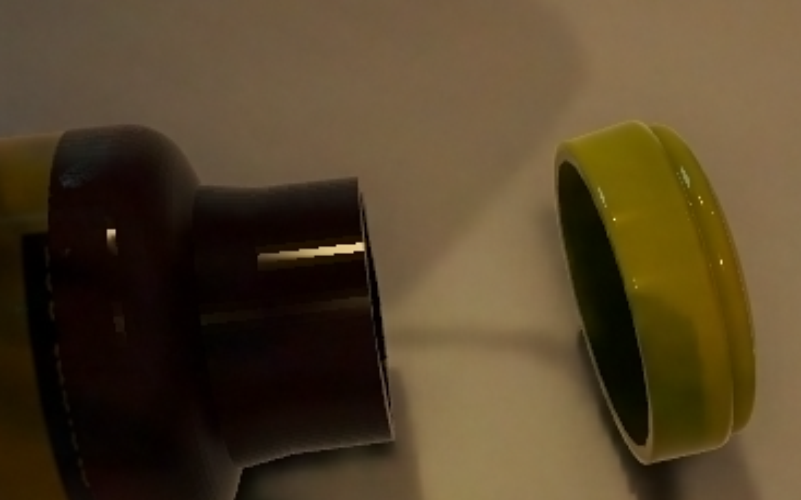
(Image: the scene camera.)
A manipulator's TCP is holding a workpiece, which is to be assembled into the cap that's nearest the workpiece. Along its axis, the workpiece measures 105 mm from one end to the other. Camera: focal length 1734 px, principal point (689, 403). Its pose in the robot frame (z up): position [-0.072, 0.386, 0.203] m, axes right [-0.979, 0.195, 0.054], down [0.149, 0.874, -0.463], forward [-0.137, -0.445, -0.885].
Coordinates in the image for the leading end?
(376, 308)
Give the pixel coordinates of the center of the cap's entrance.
(601, 305)
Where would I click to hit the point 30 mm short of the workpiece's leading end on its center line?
(114, 340)
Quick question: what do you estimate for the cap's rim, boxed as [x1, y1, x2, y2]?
[557, 160, 648, 446]
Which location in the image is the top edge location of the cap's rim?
(562, 160)
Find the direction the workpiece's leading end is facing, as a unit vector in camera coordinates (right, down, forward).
[0.98, -0.13, 0.13]
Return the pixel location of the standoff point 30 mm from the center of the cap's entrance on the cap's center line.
(355, 371)
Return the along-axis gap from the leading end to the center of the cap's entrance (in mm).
25.6 mm
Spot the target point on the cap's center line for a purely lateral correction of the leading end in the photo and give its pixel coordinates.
(392, 361)
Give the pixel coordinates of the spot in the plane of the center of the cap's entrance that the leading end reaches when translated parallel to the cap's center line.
(584, 253)
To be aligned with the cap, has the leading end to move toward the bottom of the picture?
Yes
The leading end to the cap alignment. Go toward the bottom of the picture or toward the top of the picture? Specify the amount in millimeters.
Down, 6.5 mm
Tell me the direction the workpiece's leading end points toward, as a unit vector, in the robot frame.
[-1.00, 0.02, -0.01]
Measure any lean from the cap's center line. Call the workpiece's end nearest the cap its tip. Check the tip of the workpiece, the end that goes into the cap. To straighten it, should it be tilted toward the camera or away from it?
Away from it
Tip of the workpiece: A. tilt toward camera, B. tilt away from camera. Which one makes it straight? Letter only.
B
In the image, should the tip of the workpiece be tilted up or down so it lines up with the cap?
up
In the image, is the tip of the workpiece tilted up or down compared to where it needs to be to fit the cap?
down
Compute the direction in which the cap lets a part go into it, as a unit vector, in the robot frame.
[-0.99, -0.14, 0.00]
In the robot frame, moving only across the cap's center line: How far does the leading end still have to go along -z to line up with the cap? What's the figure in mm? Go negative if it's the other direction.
1.4
